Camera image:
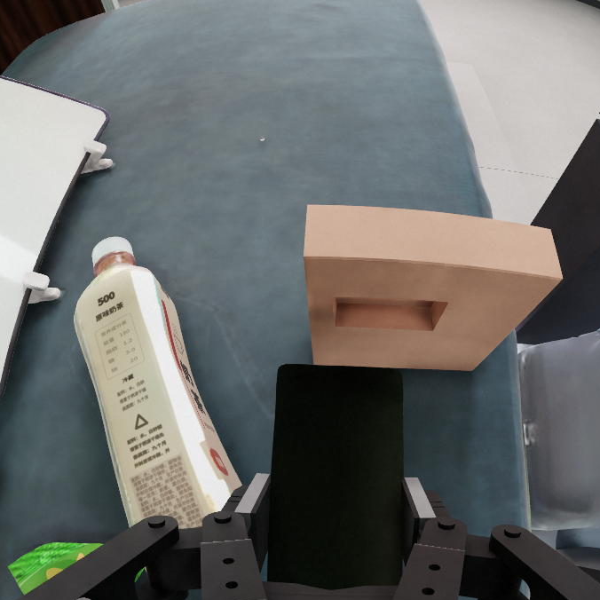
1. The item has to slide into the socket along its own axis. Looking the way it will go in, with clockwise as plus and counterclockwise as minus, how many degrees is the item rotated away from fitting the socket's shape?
+2.9°
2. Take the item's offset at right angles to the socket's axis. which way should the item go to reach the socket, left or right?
right
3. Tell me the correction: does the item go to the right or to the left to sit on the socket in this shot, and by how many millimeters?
To the right, 21.0 millimeters
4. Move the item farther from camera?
Yes
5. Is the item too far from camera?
No
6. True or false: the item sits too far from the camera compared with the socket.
False
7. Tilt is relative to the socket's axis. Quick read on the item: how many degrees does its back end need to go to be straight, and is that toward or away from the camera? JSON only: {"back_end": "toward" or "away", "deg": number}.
{"back_end": "away", "deg": 2.5}
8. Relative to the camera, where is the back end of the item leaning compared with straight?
Toward the camera
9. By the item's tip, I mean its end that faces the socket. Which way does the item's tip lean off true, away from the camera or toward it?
Away
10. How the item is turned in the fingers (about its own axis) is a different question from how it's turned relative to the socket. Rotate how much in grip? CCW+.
+4.7°
